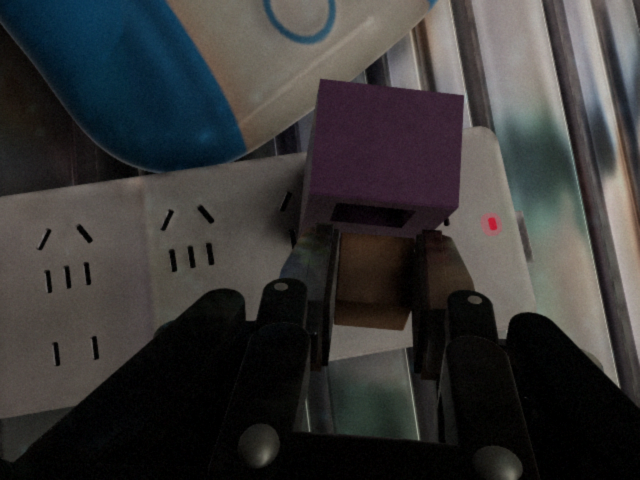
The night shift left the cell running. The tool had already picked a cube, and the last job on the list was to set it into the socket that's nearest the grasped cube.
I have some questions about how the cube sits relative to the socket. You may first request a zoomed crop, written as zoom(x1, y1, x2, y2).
zoom(310, 160, 500, 350)
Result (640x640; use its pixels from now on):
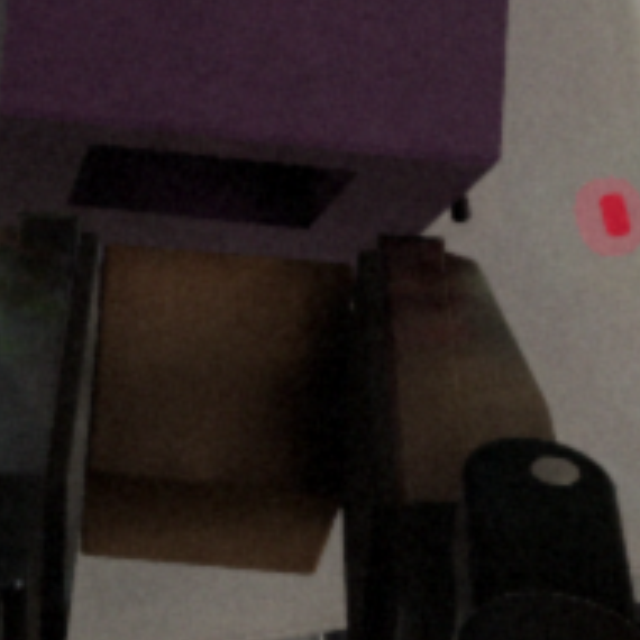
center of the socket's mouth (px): [205, 188]
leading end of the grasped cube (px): [219, 302]
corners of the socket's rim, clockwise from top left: [90, 142], [359, 171], [308, 229], [66, 204]
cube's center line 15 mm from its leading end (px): [208, 474]
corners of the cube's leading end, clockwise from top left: [104, 240], [354, 261], [324, 360], [96, 340]
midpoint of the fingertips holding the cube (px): [223, 320]
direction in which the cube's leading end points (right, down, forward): [0.09, -0.90, 0.43]
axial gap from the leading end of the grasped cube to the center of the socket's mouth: 9 mm
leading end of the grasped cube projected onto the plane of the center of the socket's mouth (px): [227, 200]
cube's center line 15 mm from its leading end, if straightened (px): [205, 484]
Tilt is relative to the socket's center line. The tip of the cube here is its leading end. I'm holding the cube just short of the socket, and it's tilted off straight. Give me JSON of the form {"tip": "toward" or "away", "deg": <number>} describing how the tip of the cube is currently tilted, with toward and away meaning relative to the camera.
{"tip": "away", "deg": 13}
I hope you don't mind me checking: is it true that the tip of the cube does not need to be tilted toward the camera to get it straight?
No
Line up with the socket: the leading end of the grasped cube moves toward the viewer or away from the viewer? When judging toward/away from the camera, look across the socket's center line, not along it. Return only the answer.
toward
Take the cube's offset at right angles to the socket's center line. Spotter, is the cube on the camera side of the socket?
No
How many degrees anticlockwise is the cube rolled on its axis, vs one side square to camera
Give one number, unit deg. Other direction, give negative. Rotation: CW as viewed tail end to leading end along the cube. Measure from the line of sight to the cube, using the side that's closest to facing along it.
-3
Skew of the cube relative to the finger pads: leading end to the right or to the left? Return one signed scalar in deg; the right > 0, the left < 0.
0
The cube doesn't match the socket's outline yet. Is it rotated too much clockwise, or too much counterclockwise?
It's rotated too much counterclockwise.
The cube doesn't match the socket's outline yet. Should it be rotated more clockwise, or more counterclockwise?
It should be rotated more clockwise.
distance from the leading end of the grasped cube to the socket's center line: 4 mm
